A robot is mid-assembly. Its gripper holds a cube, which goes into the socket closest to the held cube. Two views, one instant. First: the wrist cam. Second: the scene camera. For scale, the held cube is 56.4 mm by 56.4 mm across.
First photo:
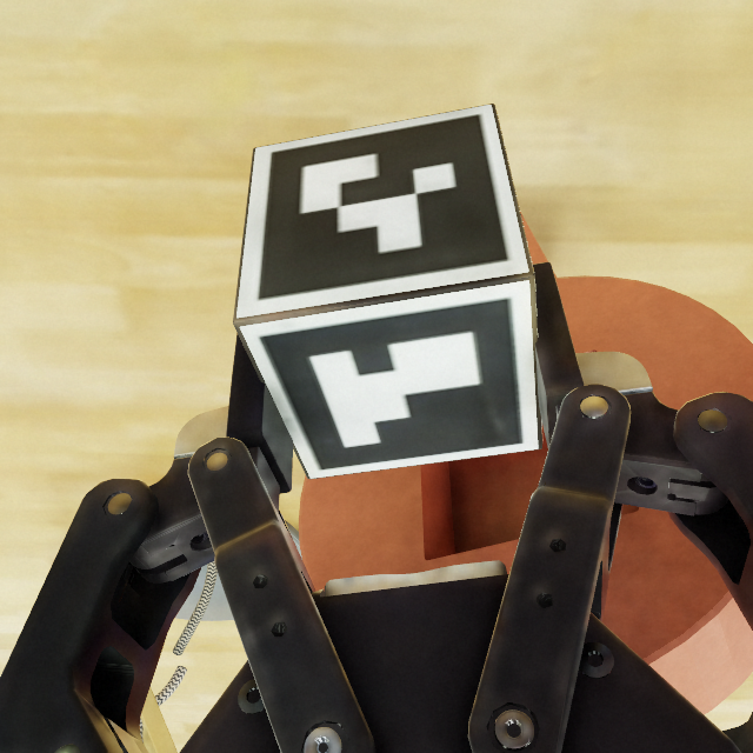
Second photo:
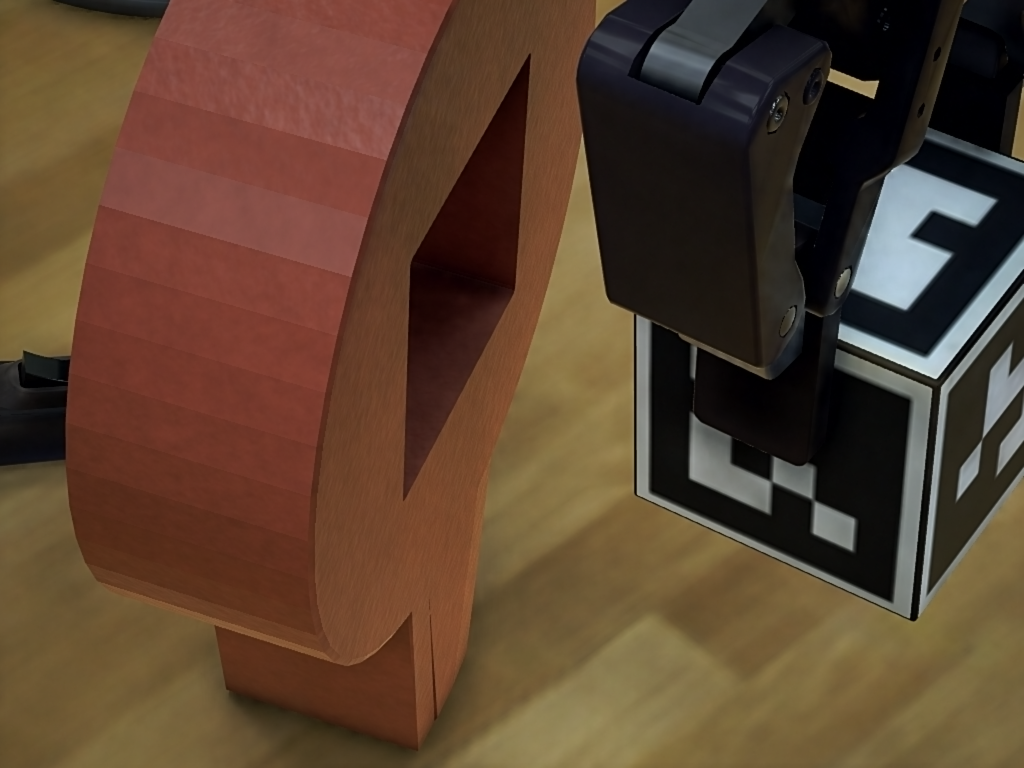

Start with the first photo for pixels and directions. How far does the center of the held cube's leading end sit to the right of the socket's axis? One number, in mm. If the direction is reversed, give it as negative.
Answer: -13.2
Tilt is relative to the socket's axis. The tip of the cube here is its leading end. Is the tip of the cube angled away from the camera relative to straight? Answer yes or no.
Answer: yes
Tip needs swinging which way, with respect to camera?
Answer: Toward the camera.
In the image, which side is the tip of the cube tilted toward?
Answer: Left
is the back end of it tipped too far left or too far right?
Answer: right
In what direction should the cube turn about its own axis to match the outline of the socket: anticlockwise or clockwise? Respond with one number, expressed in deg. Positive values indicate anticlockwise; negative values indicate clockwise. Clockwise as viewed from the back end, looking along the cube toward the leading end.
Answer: -1
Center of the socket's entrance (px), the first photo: [514, 449]
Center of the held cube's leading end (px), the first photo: [415, 374]
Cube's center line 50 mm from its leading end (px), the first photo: [380, 226]
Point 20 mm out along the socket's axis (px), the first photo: [492, 407]
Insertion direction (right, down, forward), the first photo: [0.42, 0.63, 0.65]
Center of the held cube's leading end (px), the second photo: [716, 287]
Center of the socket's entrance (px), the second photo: [466, 277]
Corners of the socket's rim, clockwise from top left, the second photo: [531, 50], [515, 291], [402, 503], [410, 261]
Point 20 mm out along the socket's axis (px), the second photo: [574, 308]
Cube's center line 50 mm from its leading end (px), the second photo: [971, 392]
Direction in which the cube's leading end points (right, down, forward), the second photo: [-0.83, -0.37, 0.42]
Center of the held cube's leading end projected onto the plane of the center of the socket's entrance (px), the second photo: [493, 224]
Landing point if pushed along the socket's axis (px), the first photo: [471, 465]
